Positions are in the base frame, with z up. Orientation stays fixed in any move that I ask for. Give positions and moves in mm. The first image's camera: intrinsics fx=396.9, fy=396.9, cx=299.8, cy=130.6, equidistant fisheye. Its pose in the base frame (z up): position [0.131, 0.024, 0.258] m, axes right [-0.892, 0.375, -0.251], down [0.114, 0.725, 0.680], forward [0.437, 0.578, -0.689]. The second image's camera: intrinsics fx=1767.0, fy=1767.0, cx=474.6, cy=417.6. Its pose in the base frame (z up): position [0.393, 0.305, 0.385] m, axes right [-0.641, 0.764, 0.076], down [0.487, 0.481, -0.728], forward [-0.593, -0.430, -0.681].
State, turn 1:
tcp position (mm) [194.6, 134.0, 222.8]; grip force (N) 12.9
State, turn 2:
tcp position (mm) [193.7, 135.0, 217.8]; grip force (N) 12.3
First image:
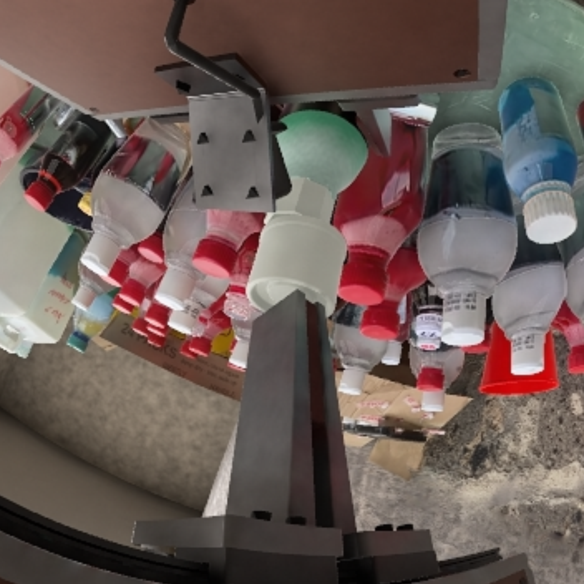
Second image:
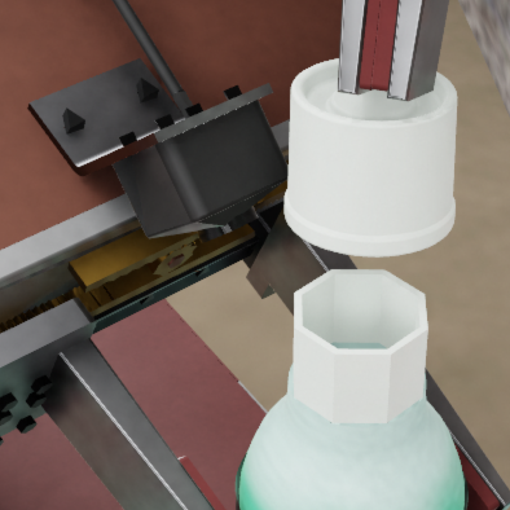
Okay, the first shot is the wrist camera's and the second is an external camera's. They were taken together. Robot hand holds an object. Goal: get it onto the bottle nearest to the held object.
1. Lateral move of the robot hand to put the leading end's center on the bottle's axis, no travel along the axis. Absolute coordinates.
[204.3, 143.0, 217.8]

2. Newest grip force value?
12.3 N
